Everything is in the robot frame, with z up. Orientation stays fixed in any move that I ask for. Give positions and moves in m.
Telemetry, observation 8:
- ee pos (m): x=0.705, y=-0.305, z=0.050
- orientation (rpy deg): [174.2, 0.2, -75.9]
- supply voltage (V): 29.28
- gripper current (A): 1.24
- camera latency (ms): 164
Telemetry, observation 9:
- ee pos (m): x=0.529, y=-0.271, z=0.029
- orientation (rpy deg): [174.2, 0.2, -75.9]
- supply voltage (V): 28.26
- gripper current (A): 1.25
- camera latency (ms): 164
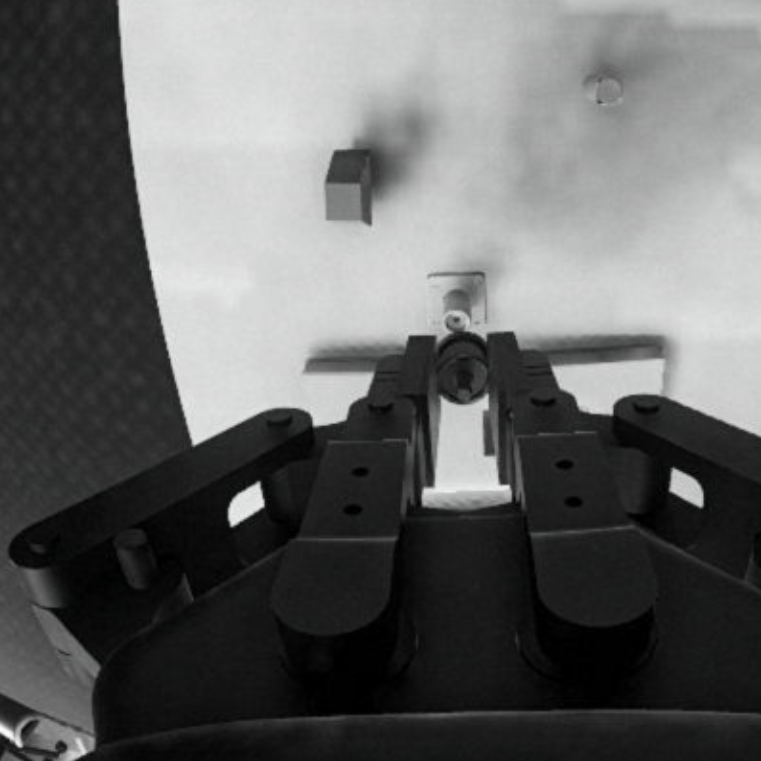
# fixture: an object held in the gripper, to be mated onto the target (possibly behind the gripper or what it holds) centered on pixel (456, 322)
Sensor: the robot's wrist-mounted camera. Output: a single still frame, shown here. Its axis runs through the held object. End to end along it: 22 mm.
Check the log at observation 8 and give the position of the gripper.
x=0.705, y=-0.305, z=0.050
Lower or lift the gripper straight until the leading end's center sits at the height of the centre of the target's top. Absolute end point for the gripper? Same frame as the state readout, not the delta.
x=0.529, y=-0.271, z=0.012
